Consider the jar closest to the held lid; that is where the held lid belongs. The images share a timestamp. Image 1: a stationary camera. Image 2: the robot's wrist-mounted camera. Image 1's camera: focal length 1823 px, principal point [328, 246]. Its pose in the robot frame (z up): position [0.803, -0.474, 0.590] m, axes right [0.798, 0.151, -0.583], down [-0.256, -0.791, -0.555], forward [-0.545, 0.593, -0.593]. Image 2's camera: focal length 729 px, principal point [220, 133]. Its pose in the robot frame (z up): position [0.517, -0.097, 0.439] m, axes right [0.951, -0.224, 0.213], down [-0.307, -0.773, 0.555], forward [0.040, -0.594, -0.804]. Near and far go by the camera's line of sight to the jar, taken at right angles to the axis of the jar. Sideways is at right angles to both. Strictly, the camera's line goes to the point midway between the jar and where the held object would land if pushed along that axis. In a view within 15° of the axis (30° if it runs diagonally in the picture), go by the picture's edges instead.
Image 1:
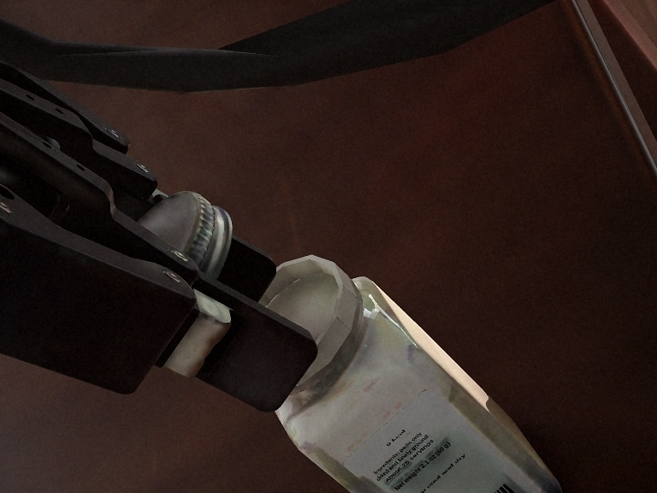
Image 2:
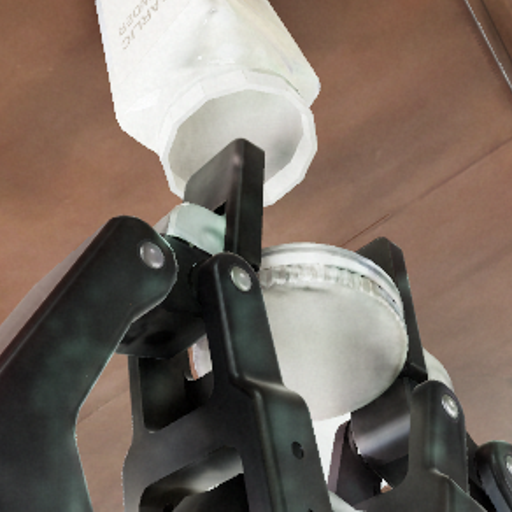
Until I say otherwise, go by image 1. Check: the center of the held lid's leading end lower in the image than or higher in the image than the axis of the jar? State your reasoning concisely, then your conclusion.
Leading end at [172, 284], jar at [283, 315]
Gap along the axis ≈ 39.4 mm
Pushed straight on, it lands at [269, 367]
Its miss has a component of 48.0 px down in the image
Scale that way ≈ 3.84 px/mm
Offset = 48.0 / 3.84 = 12.5 mm
Answer: lower
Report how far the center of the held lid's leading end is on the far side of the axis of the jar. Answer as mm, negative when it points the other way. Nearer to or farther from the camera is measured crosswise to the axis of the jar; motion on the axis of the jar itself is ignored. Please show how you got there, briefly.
Image 1: leading end at [172, 284], jar at [283, 315]
Image 2: leading end at [295, 321], jar at [241, 153]
Let g be the gap along the axis, d the offset away from image 1's camera, and s the offset downward in image 1
s ≈ 12.5 mm
In image 1 it looks 25.5 mm out along the axis: 0.8 g + 0.6 d - 0.01 s = 25.5
In image 2 it looks 36.9 mm out along the axis: 0.62 g - 0.59 d + 0.52 s = 36.9
Solving: g = 39.5 mm, d = -10.0 mm
Answer: -10.0
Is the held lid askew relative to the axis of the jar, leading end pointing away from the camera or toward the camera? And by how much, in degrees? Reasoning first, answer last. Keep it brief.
Leading end at [172, 284]
10 mm back along its center line: [141, 261]
If it were straight, that would be at [146, 261]
The difference has a component of 4.3 px away from the camera
At about 2.21 px/mm, that's 4.3 / 2.21 = 1.9 mm
Its tail end leans asin(1.9 / 10) = 11° that way, so its leading end points toward the camera
Answer: toward, 11°
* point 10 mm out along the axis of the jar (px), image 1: [260, 295]
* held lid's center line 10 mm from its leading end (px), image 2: [300, 359]
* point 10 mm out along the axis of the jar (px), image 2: [251, 178]
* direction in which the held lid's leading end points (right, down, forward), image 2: [-0.01, -0.54, 0.84]
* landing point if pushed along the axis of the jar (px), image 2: [249, 202]
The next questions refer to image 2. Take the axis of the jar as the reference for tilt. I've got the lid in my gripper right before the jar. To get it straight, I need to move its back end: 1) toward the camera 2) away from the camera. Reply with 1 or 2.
2
